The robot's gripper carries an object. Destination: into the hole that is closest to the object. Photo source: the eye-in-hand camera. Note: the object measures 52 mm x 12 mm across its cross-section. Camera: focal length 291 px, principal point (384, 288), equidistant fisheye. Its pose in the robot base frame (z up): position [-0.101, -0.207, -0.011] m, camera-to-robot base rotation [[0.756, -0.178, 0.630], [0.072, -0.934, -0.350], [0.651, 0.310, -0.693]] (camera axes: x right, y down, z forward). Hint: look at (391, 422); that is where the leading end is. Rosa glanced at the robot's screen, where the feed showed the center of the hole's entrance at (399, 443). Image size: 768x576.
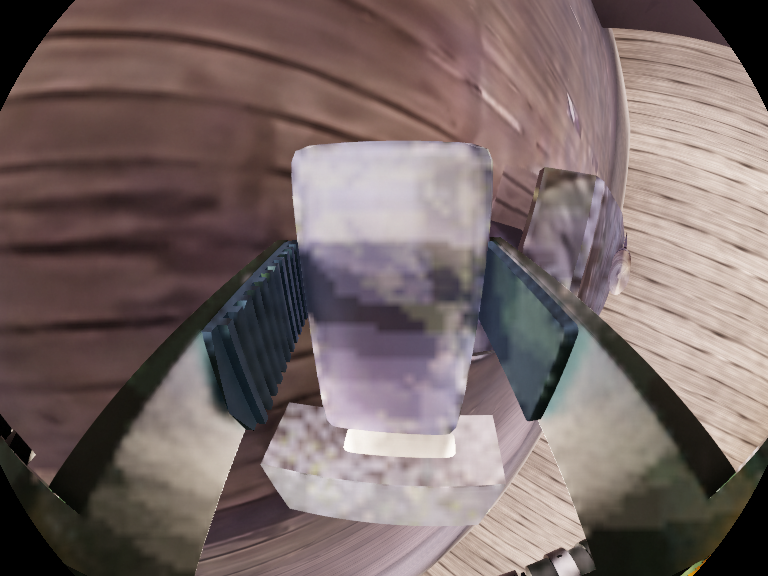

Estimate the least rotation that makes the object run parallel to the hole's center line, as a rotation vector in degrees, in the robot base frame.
[0, 0, 1]

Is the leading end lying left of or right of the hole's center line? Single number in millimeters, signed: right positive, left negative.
-4.1

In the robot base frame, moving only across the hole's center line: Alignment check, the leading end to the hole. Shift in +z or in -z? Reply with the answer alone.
-z

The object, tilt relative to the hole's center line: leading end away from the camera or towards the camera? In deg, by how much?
1° towards

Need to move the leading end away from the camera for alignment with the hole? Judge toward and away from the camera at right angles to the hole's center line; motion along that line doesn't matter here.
yes

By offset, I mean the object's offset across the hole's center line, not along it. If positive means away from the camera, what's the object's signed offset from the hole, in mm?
-13.4 mm

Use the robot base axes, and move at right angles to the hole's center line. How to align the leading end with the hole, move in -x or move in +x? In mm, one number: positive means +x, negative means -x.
12.0

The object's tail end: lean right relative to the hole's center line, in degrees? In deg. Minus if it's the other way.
0

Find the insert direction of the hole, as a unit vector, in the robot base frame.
[0.12, -0.99, 0.00]
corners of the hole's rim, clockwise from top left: (348, 426), (454, 431), (456, 458), (342, 451)
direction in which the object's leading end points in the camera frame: [0.01, 0.91, 0.41]
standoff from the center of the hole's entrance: 34.3 mm
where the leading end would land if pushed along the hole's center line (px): (391, 464)
